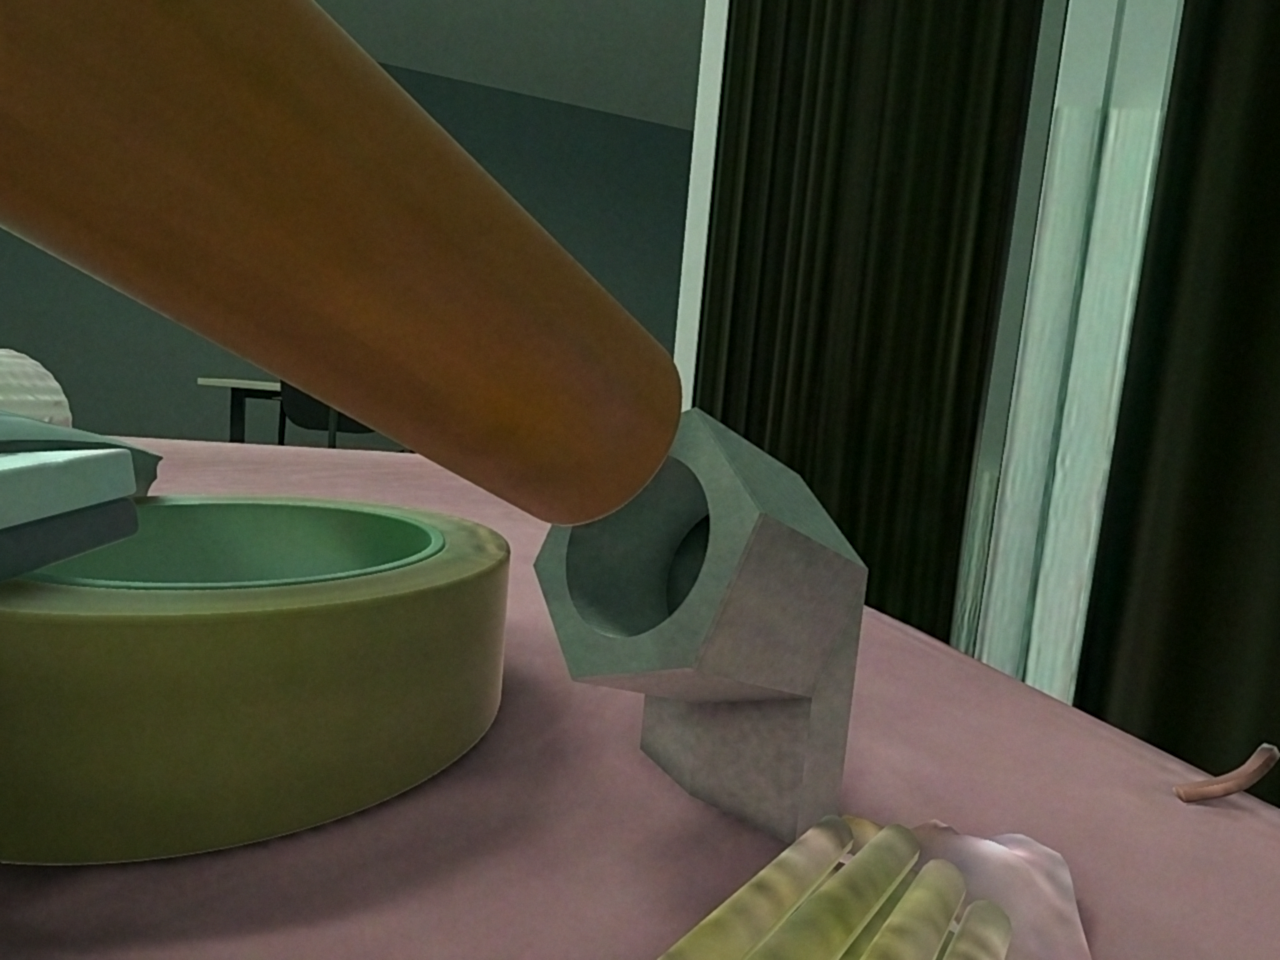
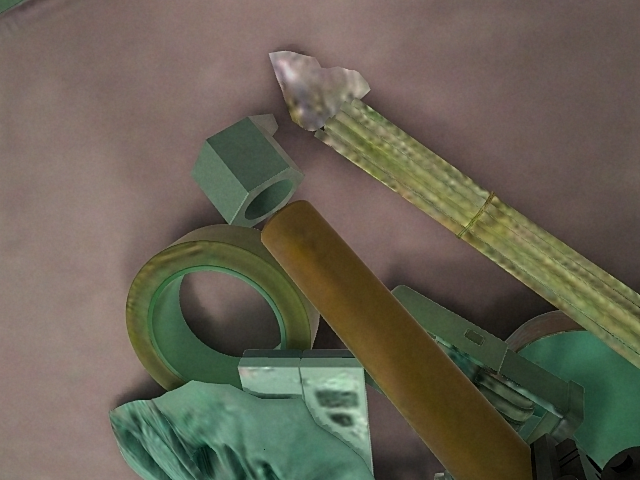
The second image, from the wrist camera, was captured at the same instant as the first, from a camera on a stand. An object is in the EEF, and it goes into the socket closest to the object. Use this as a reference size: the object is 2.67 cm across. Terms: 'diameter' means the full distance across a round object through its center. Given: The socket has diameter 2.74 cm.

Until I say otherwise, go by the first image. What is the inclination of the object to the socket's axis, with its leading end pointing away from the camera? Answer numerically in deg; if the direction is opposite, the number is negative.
+2.8
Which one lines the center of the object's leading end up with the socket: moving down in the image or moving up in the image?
down
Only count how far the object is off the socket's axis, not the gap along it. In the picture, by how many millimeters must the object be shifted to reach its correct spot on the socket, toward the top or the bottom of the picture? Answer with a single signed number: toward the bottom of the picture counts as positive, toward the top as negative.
+12 mm
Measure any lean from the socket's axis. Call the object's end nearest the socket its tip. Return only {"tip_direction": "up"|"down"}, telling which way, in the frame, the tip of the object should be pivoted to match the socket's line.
{"tip_direction": "up"}
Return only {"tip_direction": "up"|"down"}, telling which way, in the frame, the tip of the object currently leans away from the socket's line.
{"tip_direction": "down"}
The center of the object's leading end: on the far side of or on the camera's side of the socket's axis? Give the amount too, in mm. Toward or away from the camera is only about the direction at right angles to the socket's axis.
camera's side, 2 mm
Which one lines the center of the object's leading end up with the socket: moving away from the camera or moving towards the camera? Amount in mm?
away, 2 mm
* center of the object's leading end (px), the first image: (599, 432)
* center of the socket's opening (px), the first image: (632, 542)
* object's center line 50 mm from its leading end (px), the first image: (206, 140)
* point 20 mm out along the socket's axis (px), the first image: (528, 500)
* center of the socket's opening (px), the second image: (269, 199)
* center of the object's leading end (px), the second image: (284, 220)
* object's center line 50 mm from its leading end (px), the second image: (360, 309)
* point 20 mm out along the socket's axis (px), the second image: (295, 232)
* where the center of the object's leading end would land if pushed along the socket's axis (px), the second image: (262, 193)
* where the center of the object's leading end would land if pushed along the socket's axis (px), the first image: (675, 473)
